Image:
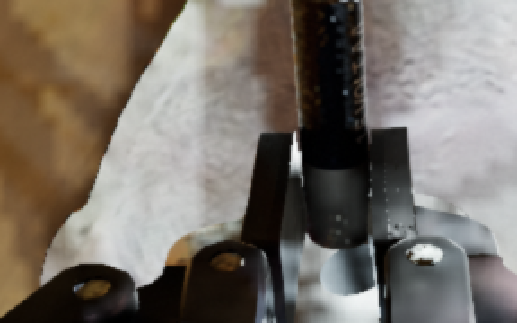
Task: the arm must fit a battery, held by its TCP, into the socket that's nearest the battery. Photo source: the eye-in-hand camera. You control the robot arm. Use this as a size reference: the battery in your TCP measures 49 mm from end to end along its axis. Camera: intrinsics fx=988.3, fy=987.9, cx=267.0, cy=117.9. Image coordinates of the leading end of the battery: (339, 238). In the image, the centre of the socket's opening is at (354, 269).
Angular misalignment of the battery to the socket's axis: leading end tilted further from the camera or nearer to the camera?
nearer
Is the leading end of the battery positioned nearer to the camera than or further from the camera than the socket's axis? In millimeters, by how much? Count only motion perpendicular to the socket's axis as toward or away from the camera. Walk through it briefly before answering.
Leading end at (339, 238), socket at (354, 269)
Gap along the axis ≈ 7.9 mm
Pushed straight in, it lands at (351, 269)
Its miss has a component of 0.4 px further from the camera
Scale that way ≈ 3.06 px/mm
Offset = 0.4 / 3.06 = 0.1 mm
Final answer: further, 0.1 mm
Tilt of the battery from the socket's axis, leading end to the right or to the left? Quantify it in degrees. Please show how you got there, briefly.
Leading end at (339, 238)
30 mm back along its center line: (330, 92)
If it were straight, that would be at (289, 106)
The difference has a component of 43.6 px to the right
At about 5.6 px/mm, that's 43.6 / 5.6 = 7.8 mm
Its back end leans asin(7.8 / 30) = 15° that way, so its leading end points to the left
Final answer: left, 15°
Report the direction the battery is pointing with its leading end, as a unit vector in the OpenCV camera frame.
[0.08, 0.92, 0.39]
